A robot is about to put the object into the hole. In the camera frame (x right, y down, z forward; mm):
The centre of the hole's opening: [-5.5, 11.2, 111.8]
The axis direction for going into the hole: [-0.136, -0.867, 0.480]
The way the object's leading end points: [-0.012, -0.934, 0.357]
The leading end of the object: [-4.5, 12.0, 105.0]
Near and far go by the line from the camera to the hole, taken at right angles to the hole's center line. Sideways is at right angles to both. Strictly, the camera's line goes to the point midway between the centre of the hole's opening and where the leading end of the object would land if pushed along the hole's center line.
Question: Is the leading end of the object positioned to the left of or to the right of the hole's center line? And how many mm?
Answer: 0.5 mm right
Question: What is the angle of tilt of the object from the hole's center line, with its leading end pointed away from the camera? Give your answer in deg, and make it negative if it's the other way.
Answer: -8
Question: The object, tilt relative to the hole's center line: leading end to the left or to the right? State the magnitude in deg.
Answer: 7 degrees right
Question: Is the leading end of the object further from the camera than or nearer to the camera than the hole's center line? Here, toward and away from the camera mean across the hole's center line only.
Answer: Nearer
